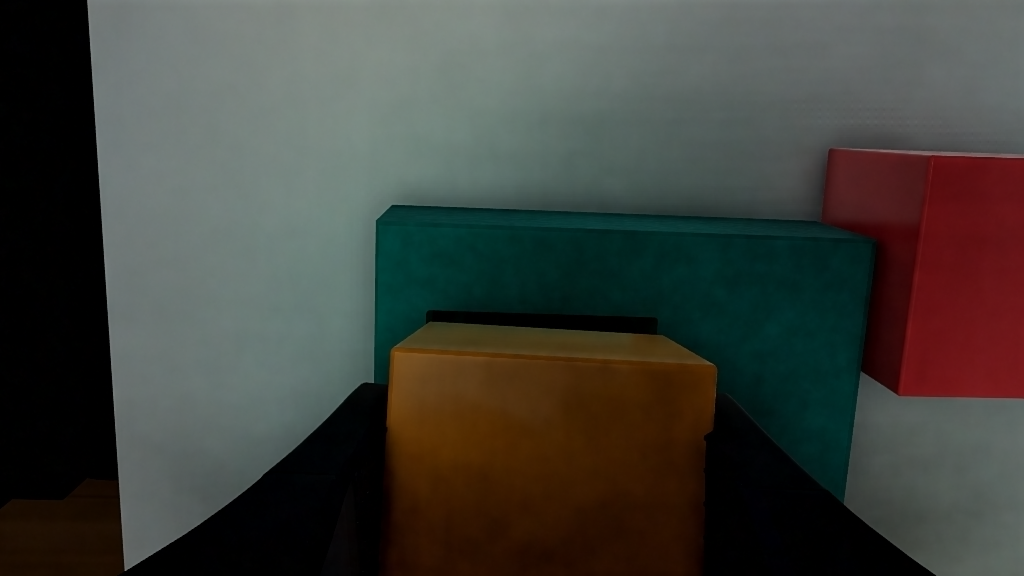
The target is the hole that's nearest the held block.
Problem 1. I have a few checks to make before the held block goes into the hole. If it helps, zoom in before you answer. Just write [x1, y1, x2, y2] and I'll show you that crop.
[250, 76, 750, 576]
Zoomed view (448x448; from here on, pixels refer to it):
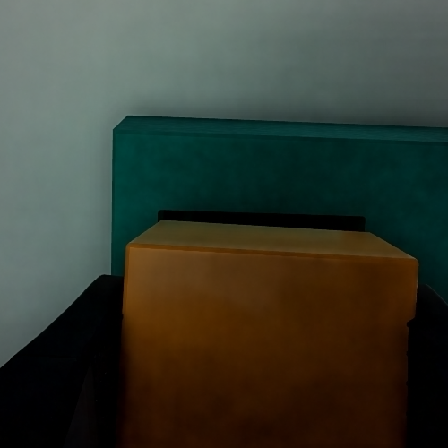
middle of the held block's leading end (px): (259, 330)
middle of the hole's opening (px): (257, 311)
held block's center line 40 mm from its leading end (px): (263, 396)
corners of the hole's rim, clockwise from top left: (157, 209), (366, 216), (351, 407), (153, 403)

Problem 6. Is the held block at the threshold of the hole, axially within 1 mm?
no
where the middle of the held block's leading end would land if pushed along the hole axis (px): (256, 313)

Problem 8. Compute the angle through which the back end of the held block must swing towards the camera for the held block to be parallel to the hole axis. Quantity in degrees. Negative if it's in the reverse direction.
-10

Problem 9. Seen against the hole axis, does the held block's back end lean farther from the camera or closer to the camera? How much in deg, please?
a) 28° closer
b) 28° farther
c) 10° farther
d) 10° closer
d

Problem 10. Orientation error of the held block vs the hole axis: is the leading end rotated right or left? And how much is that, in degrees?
right, 2°

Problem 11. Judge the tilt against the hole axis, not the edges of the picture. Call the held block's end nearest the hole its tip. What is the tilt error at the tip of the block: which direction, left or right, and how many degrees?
Right, 2°

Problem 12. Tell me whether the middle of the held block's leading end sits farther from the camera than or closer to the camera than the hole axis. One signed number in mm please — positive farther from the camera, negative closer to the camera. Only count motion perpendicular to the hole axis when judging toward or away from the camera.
0
